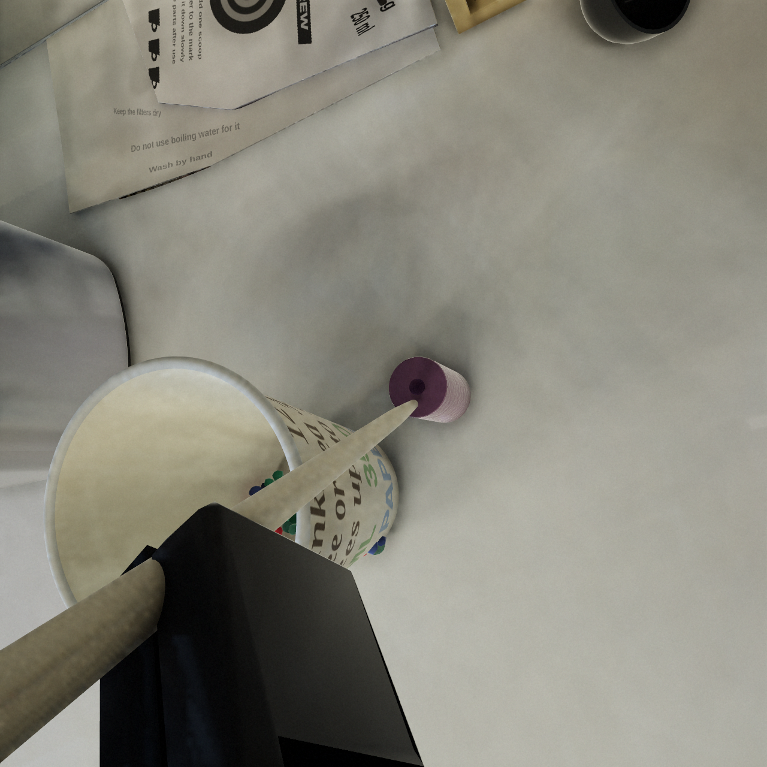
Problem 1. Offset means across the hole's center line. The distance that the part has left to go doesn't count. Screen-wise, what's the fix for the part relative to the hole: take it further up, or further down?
Take it further up on the screen.
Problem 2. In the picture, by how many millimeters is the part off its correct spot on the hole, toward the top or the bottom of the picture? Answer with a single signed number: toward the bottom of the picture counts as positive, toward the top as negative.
+6 mm
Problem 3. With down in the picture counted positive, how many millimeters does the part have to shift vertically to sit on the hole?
-6 mm
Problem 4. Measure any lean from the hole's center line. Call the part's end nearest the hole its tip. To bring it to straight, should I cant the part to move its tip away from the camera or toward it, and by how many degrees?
Tip toward the camera, 13°
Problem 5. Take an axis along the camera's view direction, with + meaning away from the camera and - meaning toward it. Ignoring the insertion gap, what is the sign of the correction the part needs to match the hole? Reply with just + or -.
+
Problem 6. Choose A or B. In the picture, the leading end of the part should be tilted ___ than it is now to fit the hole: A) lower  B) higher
A
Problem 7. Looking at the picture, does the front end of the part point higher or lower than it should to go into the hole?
higher
